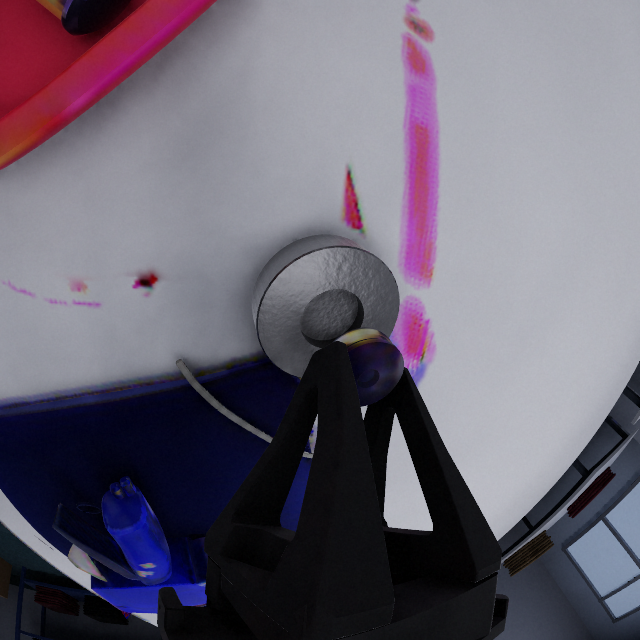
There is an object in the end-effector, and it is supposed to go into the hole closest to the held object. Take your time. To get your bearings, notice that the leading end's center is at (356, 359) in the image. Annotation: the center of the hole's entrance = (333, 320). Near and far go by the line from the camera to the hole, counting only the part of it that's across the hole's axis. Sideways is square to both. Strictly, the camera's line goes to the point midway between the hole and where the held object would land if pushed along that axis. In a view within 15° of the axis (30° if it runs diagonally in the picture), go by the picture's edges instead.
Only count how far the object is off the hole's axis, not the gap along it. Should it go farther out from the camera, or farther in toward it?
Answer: Farther in toward the camera, 2 mm.
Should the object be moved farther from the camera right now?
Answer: No
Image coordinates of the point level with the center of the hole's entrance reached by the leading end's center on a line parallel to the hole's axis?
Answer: (334, 325)
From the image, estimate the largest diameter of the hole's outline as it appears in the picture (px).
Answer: 67 px
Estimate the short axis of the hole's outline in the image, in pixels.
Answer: 55 px
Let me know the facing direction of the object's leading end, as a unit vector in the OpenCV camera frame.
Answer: [-0.26, -0.47, 0.84]
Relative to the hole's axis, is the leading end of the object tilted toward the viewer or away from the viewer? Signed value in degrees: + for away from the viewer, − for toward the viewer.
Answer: 1
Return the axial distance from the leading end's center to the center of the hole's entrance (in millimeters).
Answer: 25 mm
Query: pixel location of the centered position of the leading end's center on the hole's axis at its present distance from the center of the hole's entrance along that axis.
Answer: (355, 354)
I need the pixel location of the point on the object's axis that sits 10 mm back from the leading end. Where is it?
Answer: (367, 376)
